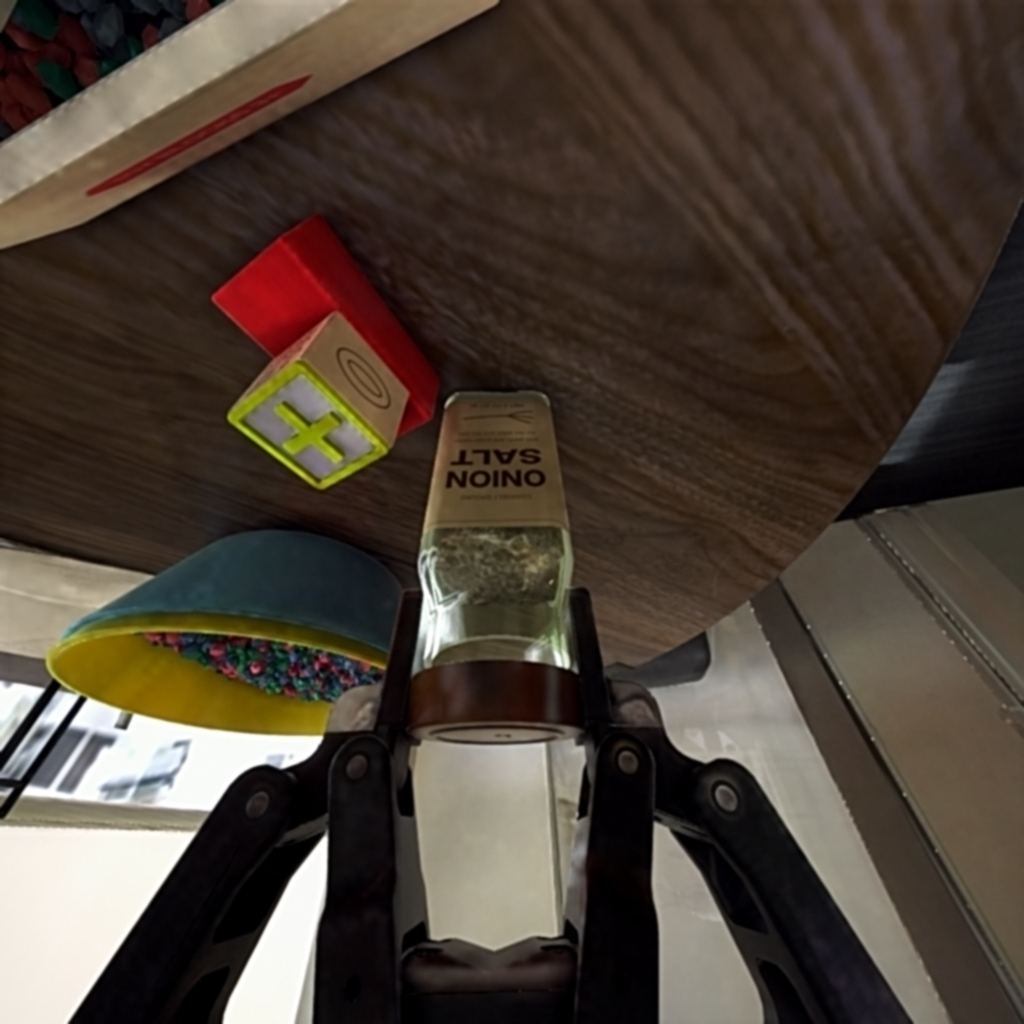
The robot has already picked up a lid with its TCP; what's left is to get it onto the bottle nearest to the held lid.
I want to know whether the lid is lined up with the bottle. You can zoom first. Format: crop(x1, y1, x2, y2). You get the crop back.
crop(410, 550, 660, 800)
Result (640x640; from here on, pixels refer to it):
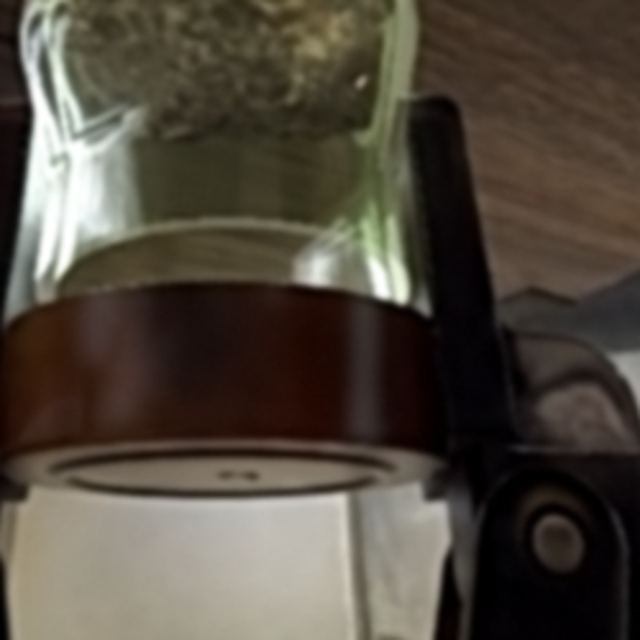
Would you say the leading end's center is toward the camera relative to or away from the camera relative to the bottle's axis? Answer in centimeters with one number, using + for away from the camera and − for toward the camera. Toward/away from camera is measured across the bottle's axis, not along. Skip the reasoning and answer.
0.4
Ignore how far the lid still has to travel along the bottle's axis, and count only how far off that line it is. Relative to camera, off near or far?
Far
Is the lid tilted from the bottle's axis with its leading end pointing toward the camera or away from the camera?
Toward
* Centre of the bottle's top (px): (224,297)
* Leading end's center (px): (224,341)
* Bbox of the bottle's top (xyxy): [37, 218, 411, 357]
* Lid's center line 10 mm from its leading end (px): (223,450)
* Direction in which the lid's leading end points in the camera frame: [-0.01, -0.80, 0.60]
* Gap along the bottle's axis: 0.3 cm
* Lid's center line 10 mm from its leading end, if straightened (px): (224,448)
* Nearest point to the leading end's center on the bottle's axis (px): (223,327)
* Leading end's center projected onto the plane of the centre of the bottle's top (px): (224,312)
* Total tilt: 5°
